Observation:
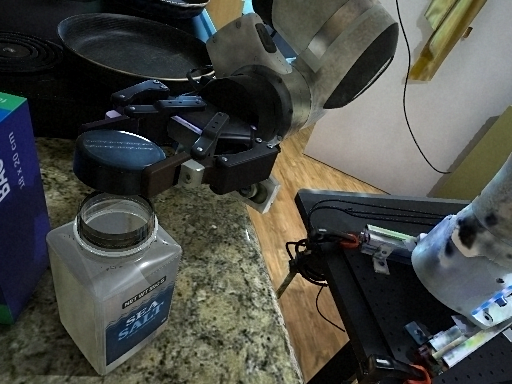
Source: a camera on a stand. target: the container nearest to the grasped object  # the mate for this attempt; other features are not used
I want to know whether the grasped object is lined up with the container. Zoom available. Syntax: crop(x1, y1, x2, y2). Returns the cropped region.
crop(60, 110, 200, 250)
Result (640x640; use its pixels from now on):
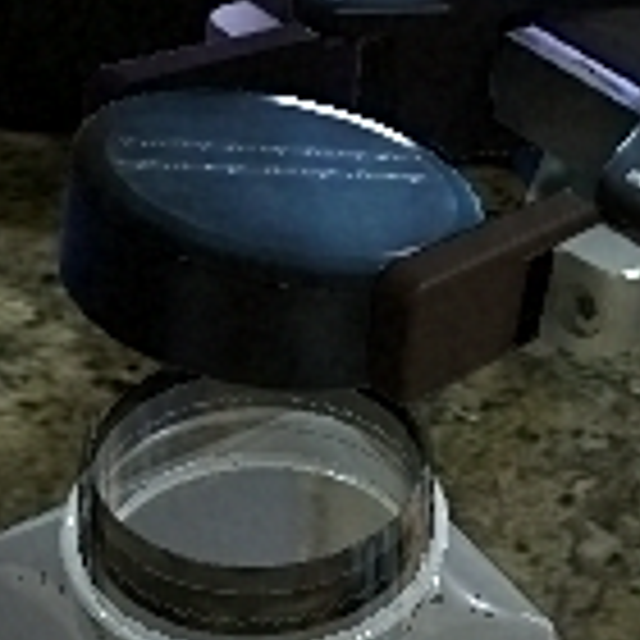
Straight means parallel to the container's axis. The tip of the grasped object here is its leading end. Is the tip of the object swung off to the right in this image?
No.
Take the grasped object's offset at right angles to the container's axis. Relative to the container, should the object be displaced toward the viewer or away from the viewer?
Toward the viewer
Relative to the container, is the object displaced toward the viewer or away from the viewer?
Away from the viewer
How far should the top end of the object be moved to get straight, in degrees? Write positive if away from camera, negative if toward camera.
-9.7°
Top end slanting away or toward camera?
away
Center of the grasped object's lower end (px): (267, 288)
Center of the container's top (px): (264, 449)
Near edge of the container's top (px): (261, 575)
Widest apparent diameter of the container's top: 355 px
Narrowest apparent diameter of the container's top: 234 px
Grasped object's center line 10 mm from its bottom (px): (278, 229)
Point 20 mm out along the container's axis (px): (265, 349)
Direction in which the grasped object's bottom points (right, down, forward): [-0.34, 0.83, 0.44]
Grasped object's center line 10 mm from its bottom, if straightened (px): (268, 235)
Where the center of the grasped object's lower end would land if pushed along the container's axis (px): (265, 385)
